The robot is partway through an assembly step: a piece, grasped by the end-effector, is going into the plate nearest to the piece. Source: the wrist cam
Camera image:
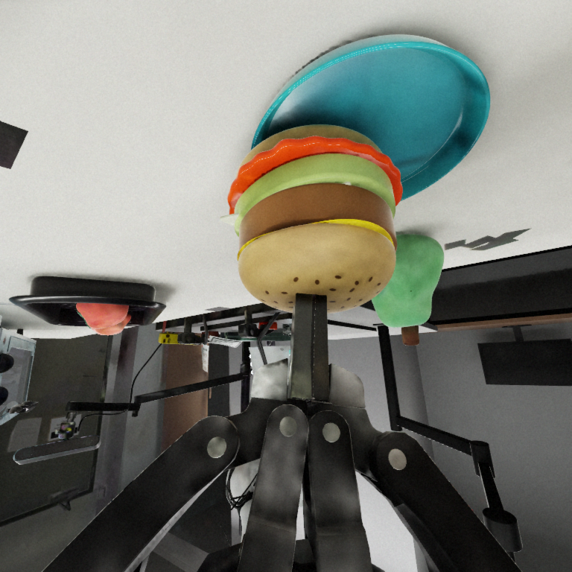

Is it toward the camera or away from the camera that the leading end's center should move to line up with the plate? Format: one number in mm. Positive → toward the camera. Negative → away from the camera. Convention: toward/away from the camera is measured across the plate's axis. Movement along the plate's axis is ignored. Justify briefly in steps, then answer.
Leading end at (307,184), plate at (358,163)
Gap along the axis ≈ 4.5 mm
Pushed straight in, it lands at (306,176)
Its miss has a component of 3.1 px away from the camera
Scale that way ≈ 1.34 px/mm
Offset = 3.1 / 1.34 = 2.3 mm
Final answer: 2.3
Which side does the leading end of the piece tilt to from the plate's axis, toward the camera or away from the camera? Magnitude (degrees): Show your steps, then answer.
If it were straight, the piece would be seen about 56° from end-on
It's seen about 52° from end-on
Its back end leans 56 - 52 = 4° toward the camera, so its leading end points away from the camera
Final answer: Away, 4°
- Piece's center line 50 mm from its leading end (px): (314,281)
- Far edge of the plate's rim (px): (356,213)
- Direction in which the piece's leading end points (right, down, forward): [-0.04, -0.95, 0.30]
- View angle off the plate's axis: 54°
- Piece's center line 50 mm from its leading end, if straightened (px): (315,283)
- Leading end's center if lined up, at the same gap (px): (359,171)
